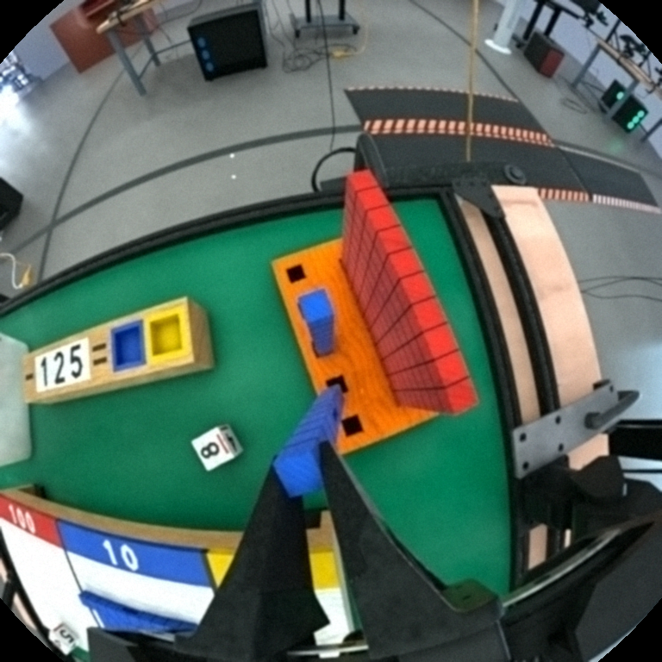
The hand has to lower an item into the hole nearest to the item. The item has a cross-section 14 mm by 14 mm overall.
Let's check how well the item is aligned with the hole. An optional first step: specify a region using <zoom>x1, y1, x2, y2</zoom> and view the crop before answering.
<zoom>290, 360, 390, 460</zoom>
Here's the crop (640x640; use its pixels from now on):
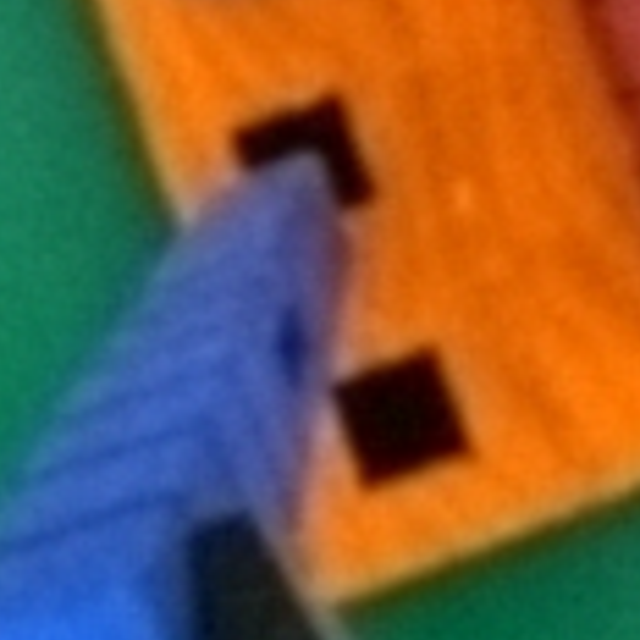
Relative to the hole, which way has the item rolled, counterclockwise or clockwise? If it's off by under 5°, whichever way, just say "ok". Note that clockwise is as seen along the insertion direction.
ok
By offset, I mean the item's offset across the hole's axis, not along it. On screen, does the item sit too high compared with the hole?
No
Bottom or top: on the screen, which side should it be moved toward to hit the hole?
top
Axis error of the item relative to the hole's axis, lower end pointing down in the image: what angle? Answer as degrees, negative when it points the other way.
-11
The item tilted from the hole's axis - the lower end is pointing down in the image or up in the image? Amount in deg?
up, 11°
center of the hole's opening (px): (304, 165)
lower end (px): (282, 221)
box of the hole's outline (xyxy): [224, 85, 384, 245]
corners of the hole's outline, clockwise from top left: (224, 128), (340, 85), (384, 201), (267, 245)
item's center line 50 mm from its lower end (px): (242, 320)
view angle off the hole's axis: 2°
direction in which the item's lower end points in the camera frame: [0.09, 0.02, 1.00]
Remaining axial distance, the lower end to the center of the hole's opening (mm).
Can't tell exactly from nearly end-on: roughly 1 to 27 mm. A look from the side would settle it.
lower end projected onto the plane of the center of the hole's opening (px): (282, 220)
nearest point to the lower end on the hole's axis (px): (306, 162)
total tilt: 12°
